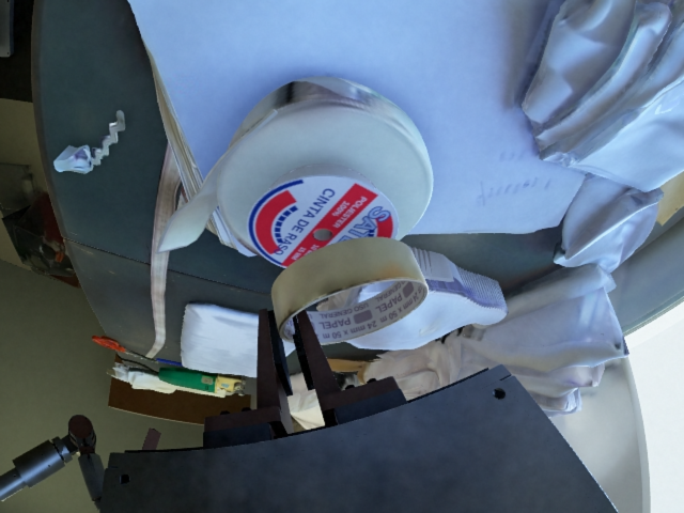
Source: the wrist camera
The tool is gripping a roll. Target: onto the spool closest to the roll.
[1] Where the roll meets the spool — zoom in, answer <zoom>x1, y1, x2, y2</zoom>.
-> <zoom>230, 60, 550, 380</zoom>
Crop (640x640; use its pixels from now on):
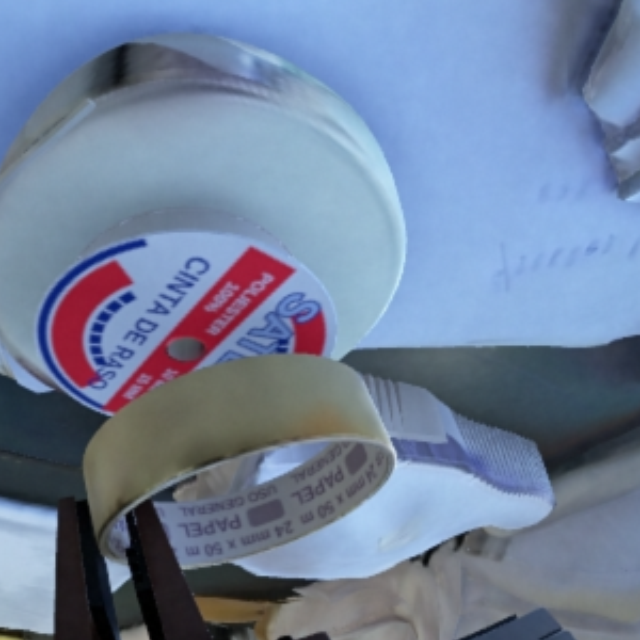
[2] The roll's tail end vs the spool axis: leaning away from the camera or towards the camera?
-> away
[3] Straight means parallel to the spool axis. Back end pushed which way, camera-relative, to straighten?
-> Toward the camera.
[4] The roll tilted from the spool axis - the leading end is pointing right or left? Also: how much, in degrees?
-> 12 degrees left
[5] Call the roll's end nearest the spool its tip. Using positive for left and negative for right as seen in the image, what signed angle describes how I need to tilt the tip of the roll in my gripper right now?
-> -12°
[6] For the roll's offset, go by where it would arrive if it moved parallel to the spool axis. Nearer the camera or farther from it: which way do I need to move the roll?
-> Nearer the camera.
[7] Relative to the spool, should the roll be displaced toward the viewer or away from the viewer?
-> Toward the viewer
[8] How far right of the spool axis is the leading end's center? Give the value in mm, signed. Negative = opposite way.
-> 9.9
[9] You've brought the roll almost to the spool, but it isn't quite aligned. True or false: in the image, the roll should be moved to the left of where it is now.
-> True
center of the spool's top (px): (186, 350)
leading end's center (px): (228, 443)
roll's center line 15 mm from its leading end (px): (244, 492)
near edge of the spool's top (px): (175, 230)
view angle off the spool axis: 52 degrees
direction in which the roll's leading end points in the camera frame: [-0.27, -0.82, 0.51]
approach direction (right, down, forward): [-0.06, -0.83, 0.56]
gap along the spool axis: 18.0 mm
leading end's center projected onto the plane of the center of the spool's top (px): (224, 388)
